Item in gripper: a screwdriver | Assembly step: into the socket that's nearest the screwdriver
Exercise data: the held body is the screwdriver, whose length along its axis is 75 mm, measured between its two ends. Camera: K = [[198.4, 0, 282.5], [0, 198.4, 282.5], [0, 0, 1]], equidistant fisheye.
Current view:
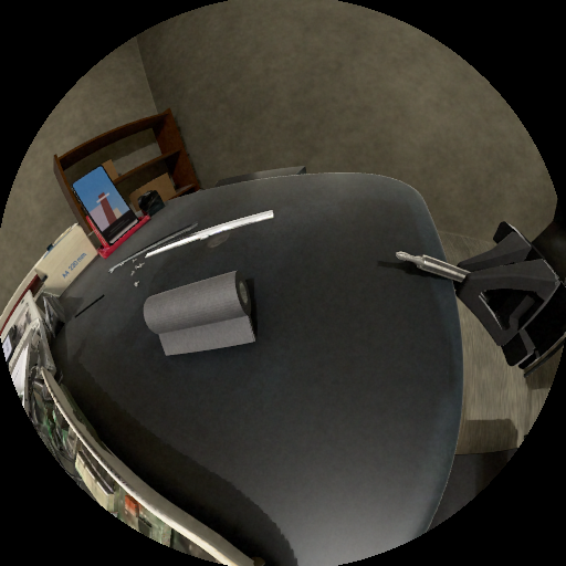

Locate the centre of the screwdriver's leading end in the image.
[395, 253]
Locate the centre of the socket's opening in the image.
[243, 292]
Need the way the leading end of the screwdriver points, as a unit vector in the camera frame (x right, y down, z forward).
[-0.98, -0.18, -0.02]
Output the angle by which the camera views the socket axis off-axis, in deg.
75
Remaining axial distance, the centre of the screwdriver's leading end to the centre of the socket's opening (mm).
65 mm
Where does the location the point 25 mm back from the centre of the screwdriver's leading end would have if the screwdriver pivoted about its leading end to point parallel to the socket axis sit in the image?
[436, 243]
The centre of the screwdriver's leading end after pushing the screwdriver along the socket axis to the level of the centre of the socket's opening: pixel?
[241, 292]
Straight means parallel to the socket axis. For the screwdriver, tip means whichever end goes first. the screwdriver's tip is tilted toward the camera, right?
yes
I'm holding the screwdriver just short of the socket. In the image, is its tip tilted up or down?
Up
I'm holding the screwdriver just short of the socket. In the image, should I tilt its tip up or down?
Down
